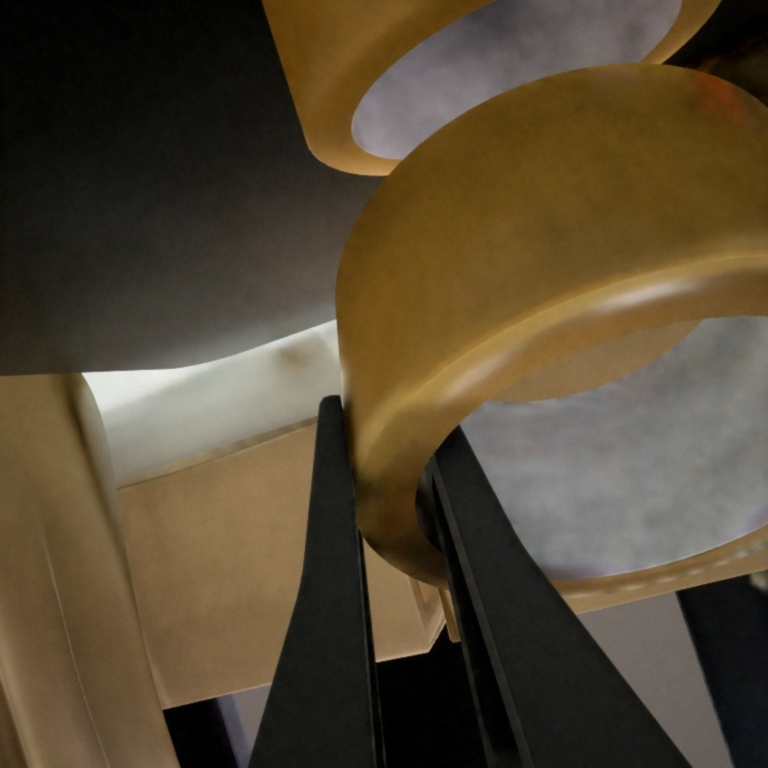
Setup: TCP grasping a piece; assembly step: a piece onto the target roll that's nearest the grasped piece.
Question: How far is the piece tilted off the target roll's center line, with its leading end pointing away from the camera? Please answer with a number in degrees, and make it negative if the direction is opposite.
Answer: 39

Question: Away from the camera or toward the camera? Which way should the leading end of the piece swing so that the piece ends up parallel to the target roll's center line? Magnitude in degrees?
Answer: 39 degrees toward

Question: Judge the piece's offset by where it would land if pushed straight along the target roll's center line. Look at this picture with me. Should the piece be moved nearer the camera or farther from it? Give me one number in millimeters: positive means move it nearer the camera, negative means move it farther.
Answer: -10.2 mm

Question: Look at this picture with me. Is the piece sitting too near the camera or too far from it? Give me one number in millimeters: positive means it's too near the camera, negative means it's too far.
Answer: +10.2 mm
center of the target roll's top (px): [509, 82]
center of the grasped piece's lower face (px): [562, 289]
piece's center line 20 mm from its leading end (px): [590, 359]
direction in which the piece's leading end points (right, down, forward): [-0.10, -0.76, 0.65]
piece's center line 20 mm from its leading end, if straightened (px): [592, 379]
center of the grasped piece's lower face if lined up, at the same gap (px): [577, 287]
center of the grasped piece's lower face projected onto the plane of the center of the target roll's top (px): [490, 70]
